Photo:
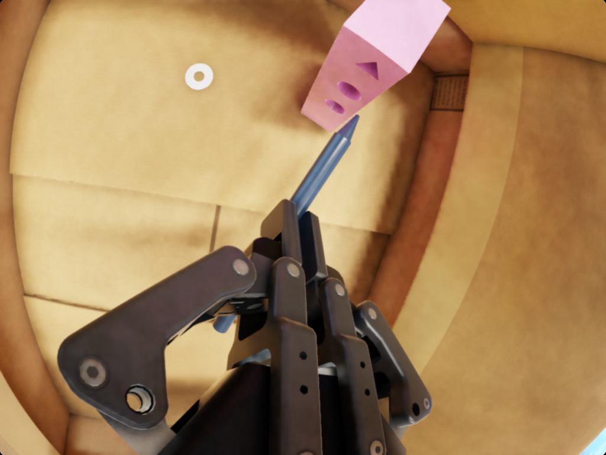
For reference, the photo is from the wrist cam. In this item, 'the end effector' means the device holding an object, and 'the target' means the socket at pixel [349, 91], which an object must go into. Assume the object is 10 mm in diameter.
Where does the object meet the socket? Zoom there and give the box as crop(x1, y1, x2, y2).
crop(280, 70, 420, 210)
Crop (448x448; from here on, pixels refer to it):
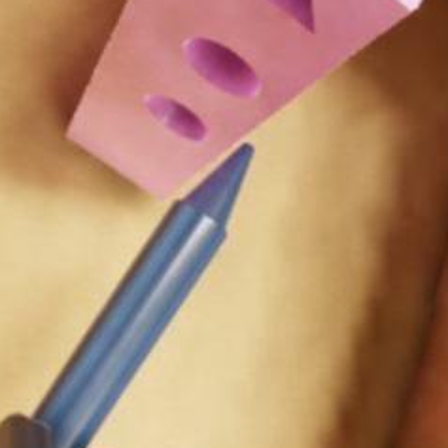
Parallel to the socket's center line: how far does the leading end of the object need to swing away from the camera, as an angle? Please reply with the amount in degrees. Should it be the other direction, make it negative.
6
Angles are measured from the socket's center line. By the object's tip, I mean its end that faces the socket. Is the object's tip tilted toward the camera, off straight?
Yes.
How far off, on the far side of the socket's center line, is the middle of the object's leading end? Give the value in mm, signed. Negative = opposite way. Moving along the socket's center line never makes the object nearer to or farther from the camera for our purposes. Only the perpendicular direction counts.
12.0
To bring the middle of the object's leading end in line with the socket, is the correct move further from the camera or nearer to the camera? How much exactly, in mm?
nearer, 12.0 mm
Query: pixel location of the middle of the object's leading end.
(249, 145)
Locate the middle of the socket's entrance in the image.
(221, 68)
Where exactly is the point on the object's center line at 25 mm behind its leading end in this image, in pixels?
(162, 274)
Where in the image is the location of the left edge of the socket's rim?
(183, 43)
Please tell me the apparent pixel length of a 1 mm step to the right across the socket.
7.1
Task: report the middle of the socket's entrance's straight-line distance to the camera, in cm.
12.3 cm
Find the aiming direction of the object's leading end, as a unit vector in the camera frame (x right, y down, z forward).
[0.55, -0.82, -0.17]
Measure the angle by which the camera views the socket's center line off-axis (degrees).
63 degrees
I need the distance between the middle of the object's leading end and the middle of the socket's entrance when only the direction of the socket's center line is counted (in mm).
2.4 mm
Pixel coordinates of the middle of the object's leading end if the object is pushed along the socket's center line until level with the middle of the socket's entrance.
(257, 133)
